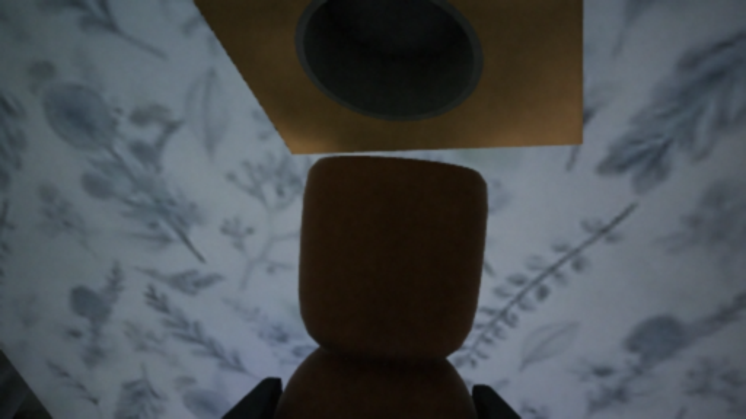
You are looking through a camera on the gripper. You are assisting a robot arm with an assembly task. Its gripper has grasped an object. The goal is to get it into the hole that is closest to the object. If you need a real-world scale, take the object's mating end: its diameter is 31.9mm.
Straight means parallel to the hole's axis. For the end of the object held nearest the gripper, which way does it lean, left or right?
right

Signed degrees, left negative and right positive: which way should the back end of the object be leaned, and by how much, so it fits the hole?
-7°

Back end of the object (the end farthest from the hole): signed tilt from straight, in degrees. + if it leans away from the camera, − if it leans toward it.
28°

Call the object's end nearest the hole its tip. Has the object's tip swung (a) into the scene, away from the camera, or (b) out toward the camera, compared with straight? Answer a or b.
b

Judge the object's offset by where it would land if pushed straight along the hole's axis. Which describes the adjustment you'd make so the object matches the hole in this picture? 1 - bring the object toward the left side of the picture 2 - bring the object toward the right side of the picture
1

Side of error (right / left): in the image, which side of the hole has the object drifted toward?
Right

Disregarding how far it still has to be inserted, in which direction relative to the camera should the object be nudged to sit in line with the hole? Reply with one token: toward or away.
toward

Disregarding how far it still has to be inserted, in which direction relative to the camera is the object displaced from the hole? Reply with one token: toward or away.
away

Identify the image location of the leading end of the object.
[398, 167]

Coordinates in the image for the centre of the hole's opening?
[387, 59]

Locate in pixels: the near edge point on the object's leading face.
[410, 156]

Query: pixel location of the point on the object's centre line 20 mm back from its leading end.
[388, 281]

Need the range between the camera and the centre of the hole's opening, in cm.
11.8 cm

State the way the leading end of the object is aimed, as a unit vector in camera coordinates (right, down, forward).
[0.08, -1.00, 0.04]

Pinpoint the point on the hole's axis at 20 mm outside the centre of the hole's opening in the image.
[368, 141]

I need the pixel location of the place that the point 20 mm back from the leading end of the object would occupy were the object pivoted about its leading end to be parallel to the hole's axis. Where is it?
[378, 270]

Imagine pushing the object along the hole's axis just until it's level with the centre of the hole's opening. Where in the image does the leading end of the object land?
[416, 69]

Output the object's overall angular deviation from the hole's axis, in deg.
28
